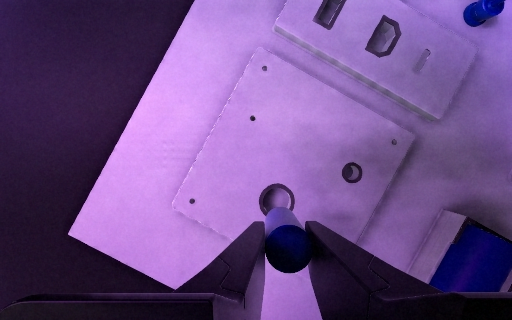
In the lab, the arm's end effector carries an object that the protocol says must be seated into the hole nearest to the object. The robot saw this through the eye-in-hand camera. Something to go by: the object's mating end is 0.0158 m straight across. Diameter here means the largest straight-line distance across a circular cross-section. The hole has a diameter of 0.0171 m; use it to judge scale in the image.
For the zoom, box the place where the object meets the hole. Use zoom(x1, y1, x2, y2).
zoom(200, 140, 350, 290)
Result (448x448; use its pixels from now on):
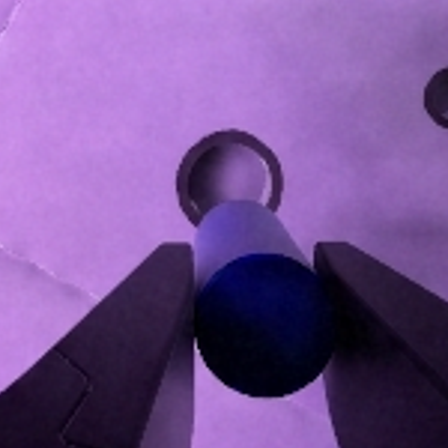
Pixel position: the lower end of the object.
(241,245)
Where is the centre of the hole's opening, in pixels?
(229,185)
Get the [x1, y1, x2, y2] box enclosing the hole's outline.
[187, 143, 271, 227]
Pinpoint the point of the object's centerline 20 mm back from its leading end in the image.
(248,269)
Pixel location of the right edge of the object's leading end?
(288,246)
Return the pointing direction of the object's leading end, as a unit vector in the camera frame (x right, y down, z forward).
[0.04, 0.05, 1.00]
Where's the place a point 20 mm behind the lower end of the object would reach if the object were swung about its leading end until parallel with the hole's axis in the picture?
(258,281)
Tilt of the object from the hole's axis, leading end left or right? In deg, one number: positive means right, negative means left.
4
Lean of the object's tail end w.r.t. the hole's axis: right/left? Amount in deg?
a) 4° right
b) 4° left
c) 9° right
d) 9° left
b
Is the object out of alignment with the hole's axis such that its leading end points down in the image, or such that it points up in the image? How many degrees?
Down, 5°
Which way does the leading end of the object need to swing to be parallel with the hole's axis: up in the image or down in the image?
Up
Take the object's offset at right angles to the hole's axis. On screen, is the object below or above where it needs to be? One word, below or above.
below
